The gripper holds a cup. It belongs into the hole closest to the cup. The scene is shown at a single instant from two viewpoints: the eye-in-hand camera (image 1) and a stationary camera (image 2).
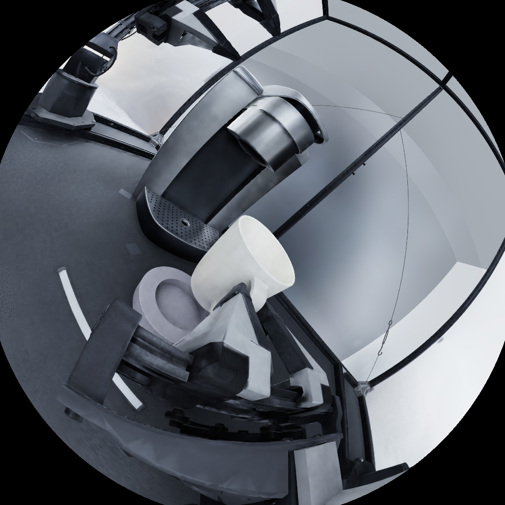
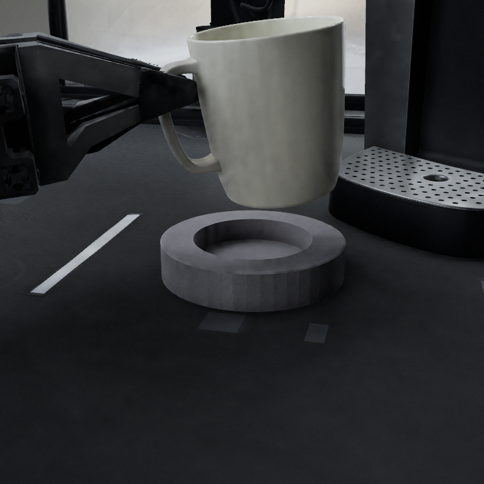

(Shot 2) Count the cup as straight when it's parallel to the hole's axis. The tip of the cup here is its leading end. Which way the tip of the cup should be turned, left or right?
It should be turned to the left.
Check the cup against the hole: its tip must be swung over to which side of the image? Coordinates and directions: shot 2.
Left
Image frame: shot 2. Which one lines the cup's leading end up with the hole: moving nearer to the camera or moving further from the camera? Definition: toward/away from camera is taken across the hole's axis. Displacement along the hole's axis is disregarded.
further
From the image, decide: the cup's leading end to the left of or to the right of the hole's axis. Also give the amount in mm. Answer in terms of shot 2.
15.9 mm right
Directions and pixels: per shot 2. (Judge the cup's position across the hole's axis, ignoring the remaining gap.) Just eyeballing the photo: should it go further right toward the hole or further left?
It should go further left.
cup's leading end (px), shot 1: [211, 291]
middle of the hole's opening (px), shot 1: [181, 303]
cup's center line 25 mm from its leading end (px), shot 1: [225, 280]
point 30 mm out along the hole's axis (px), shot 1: [195, 289]
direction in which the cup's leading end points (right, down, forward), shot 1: [-0.73, 0.56, 0.41]
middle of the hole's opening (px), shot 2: [252, 237]
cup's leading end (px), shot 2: [281, 190]
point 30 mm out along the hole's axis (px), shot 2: [253, 188]
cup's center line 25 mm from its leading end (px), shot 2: [277, 146]
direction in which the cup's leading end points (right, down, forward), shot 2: [0.12, 0.91, 0.39]
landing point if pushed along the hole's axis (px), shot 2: [280, 246]
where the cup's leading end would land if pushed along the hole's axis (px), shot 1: [195, 305]
